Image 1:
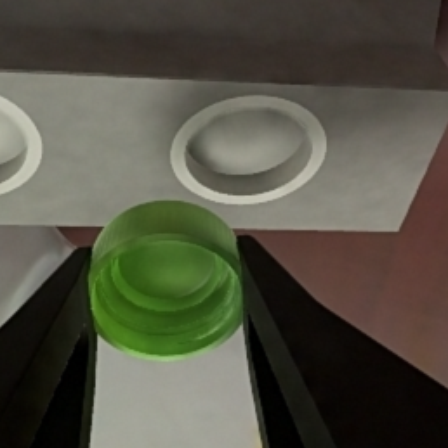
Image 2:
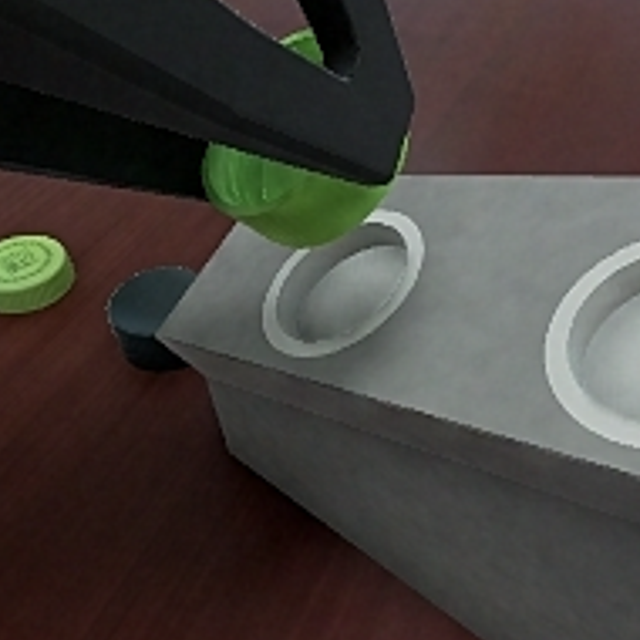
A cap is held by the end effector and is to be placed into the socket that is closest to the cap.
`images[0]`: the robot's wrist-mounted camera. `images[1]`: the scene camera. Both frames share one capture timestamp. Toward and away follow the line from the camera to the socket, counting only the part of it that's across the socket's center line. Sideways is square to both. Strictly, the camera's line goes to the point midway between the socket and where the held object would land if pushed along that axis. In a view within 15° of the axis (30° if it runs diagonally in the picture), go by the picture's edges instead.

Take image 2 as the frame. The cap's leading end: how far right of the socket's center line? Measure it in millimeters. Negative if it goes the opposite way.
11.7
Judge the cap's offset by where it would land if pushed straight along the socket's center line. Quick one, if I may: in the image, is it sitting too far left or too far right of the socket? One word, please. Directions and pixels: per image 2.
right
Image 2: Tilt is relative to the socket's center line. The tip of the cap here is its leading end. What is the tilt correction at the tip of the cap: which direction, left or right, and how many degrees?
Left, 12°
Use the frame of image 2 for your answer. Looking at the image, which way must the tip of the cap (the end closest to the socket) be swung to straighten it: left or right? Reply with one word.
left
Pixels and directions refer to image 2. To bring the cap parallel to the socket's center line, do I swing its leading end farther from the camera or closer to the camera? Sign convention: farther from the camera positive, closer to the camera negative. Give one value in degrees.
-9
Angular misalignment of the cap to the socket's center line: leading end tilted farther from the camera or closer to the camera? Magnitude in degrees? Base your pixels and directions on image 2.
9° farther
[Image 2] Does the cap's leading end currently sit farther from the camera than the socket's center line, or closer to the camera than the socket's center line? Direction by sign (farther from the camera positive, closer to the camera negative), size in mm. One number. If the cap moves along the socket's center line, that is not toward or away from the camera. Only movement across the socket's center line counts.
-18.2
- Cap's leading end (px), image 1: (166, 256)
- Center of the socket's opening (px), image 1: (248, 153)
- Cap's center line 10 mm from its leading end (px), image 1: (167, 290)
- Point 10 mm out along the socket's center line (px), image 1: (254, 183)
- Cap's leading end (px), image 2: (332, 166)
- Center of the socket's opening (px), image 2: (339, 279)
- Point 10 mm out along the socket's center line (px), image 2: (310, 247)
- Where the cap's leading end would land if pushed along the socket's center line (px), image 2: (421, 285)
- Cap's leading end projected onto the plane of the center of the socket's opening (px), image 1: (162, 155)
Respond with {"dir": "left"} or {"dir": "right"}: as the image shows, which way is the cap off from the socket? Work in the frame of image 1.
{"dir": "left"}
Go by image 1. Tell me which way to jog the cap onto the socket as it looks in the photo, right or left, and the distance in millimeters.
Right, 21.4 millimeters
